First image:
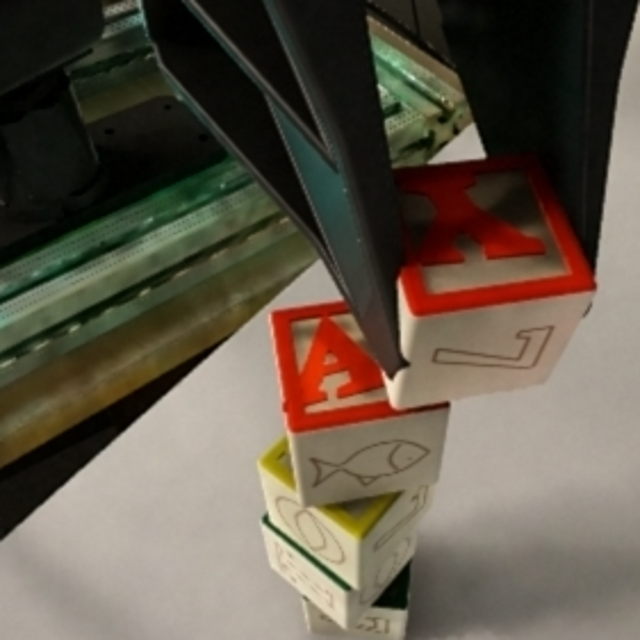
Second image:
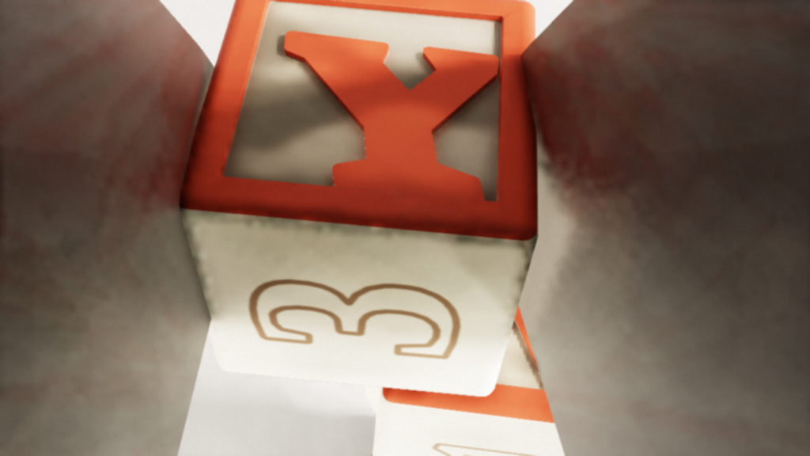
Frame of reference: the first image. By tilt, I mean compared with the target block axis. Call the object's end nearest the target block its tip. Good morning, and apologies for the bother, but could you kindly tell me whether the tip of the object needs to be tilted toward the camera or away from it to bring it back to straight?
Toward
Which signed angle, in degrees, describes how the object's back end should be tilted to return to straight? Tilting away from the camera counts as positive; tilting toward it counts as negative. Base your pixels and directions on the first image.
+6°
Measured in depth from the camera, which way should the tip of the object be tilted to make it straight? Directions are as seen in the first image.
Toward the camera
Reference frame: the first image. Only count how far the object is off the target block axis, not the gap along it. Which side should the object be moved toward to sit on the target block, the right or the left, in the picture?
left
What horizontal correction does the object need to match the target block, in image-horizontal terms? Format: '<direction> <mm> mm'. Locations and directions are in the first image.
left 17.6 mm
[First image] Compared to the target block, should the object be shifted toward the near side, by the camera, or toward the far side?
Toward the near side, 5.6 mm.
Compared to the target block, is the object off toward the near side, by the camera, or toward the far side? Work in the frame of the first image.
Toward the far side, 5.6 mm.
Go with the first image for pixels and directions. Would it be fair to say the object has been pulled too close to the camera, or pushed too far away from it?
pushed
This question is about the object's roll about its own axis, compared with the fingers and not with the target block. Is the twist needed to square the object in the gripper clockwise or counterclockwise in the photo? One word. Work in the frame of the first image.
counterclockwise
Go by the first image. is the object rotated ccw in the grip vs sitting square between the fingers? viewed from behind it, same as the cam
no
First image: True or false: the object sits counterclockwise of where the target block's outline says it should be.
True.
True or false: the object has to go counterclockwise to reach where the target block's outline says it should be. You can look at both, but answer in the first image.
False.
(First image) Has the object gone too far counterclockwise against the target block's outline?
Yes
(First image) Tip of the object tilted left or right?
Left
